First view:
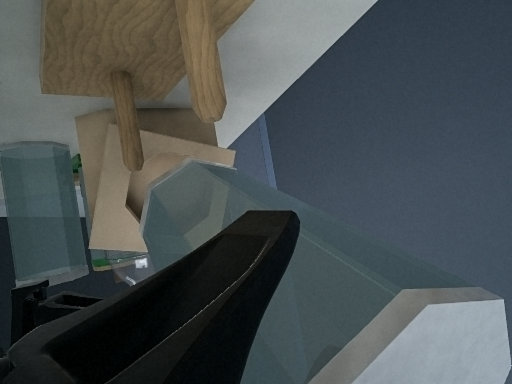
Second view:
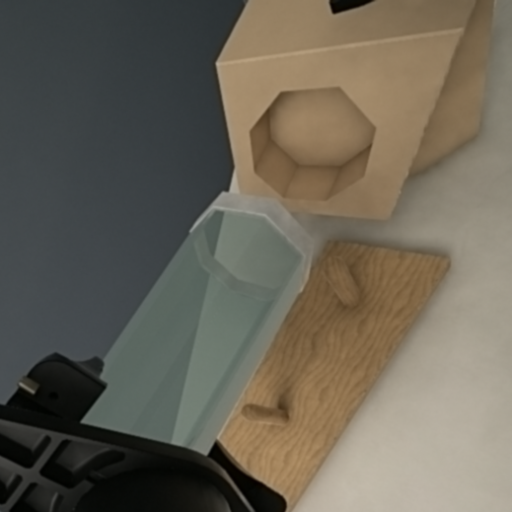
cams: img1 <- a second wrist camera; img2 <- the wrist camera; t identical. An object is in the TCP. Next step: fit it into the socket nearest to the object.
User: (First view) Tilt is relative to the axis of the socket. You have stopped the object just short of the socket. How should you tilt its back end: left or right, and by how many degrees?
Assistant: Left, 2°
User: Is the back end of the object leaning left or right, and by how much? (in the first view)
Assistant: Right, 2°
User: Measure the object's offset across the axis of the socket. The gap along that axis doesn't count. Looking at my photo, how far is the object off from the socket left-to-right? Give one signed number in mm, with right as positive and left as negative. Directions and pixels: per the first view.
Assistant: +4.8 mm
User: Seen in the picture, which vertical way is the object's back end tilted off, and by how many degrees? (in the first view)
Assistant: Down, 8°
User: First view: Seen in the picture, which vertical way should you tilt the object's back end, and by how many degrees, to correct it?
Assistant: Up, 8°
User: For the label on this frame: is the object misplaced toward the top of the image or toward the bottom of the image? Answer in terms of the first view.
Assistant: Bottom
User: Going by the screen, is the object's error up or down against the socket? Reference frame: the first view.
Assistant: The error is down on the screen.
